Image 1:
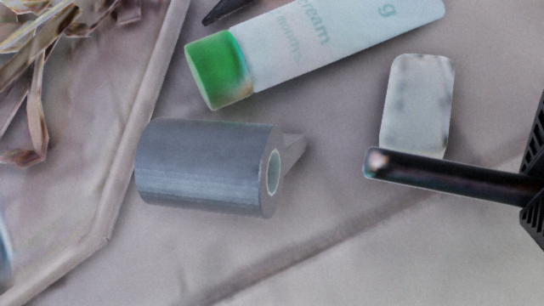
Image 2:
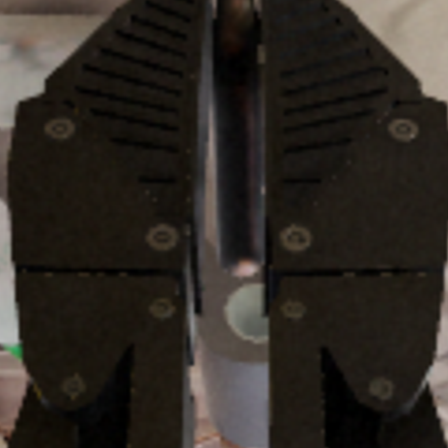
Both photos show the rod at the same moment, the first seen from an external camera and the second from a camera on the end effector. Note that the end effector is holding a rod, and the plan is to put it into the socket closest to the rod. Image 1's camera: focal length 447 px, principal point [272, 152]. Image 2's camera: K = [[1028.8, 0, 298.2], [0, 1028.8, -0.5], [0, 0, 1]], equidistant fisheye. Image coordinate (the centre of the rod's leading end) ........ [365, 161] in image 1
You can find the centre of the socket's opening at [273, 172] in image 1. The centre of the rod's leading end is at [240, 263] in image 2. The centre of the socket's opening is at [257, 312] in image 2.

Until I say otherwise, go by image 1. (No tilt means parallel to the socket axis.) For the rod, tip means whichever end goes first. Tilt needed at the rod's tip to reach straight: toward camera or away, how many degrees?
Away, 10°
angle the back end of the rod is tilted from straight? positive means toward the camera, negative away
-10°
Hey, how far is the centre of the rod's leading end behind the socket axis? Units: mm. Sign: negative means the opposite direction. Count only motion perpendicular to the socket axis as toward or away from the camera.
-6.5
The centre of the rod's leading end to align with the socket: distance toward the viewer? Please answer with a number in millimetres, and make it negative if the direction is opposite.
-6.5
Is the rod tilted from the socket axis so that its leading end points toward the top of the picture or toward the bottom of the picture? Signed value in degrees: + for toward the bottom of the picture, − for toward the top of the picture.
-6
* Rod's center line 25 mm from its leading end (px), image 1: [447, 176]
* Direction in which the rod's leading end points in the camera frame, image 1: [-0.98, -0.19, 0.09]
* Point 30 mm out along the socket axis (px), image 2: [254, 235]
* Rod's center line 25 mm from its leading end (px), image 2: [238, 173]
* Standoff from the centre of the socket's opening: 30.3 mm
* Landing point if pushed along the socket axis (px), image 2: [245, 340]
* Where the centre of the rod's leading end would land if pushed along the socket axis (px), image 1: [270, 152]
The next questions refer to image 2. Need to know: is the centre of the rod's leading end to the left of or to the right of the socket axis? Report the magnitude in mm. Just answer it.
3.5 mm left
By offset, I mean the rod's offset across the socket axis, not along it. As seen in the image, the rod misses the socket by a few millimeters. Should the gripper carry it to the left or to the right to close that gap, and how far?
To the right, 3.5 mm
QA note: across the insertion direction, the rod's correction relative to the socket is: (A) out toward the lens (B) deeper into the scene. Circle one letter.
B
